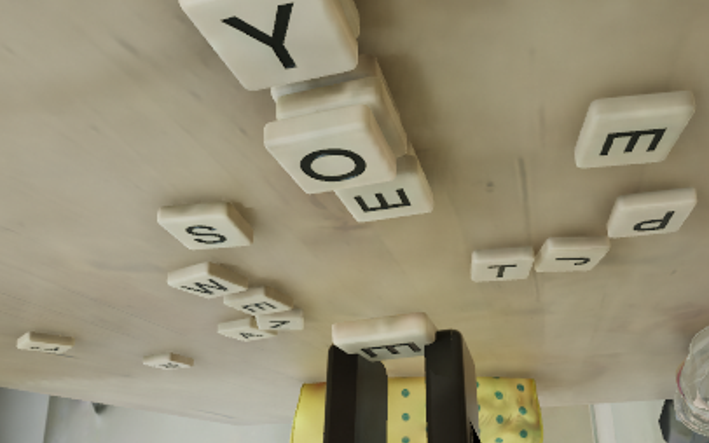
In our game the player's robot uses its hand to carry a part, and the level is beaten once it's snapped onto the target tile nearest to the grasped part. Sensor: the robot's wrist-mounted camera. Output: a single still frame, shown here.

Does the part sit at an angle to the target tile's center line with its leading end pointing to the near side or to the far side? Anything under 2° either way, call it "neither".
neither
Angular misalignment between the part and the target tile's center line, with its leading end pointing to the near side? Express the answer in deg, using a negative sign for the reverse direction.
-1.1
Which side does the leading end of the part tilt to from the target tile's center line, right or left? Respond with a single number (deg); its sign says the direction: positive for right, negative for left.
-1.4
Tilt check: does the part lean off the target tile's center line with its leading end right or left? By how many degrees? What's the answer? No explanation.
Left, 1.4°
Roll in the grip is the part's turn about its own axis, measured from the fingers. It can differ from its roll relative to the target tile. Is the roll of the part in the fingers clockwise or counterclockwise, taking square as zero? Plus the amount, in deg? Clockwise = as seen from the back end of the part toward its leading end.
Clockwise, 0.7°
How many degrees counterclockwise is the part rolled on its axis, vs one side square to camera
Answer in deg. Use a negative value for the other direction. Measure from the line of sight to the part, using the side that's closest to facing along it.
14.2
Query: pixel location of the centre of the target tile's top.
(384, 200)
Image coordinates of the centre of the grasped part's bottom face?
(389, 329)
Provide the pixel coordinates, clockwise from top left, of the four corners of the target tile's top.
(327, 187), (417, 172), (435, 213), (357, 224)
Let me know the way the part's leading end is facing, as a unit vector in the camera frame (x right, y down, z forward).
[-0.06, -0.96, 0.28]
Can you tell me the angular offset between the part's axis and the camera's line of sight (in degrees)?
74.0°
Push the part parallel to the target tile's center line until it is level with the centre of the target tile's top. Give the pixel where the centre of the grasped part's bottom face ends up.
(385, 200)
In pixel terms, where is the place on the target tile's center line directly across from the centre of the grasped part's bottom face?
(388, 329)
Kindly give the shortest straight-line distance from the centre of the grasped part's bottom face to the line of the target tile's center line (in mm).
0.4 mm
